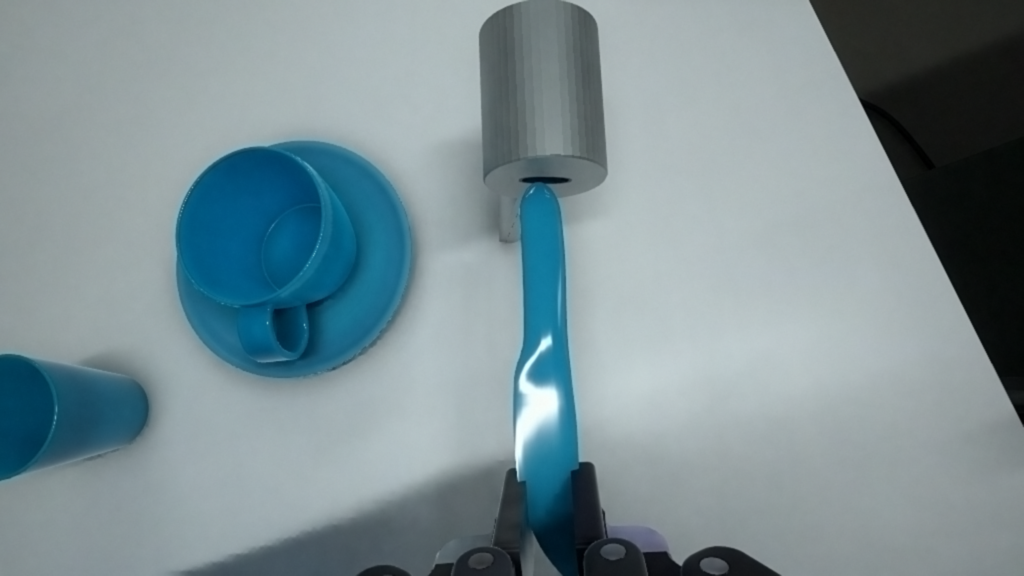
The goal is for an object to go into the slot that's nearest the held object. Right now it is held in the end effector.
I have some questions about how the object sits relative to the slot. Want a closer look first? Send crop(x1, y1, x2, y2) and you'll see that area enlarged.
crop(470, 130, 690, 350)
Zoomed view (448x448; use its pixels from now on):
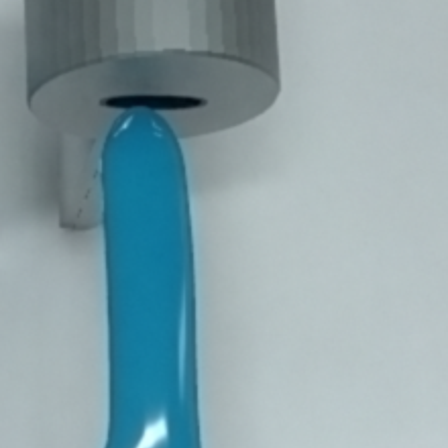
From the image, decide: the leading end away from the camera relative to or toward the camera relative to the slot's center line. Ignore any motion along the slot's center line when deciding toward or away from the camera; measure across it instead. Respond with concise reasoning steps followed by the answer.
Leading end at [139, 109], slot at [153, 102]
Gap along the axis ≈ 2.5 mm
Pushed straight in, it lands at [138, 91]
Its miss has a component of 11.7 px toward the camera
Scale that way ≈ 2.45 px/mm
Offset = 11.7 / 2.45 = 4.8 mm
So: toward
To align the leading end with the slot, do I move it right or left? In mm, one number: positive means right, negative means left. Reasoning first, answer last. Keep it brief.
Leading end at [139, 109], slot at [153, 102]
Gap along the axis ≈ 2.5 mm
Pushed straight in, it lands at [138, 91]
Its miss has a component of 14.1 px left
Scale that way ≈ 7.09 px/mm
Offset = 14.1 / 7.09 = 2.0 mm
So: 2.0
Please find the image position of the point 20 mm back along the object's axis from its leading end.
[146, 248]
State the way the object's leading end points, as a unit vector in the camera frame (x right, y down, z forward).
[-0.04, -0.98, 0.20]
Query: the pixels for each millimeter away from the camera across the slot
2.4
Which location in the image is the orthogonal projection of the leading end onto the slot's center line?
[154, 119]
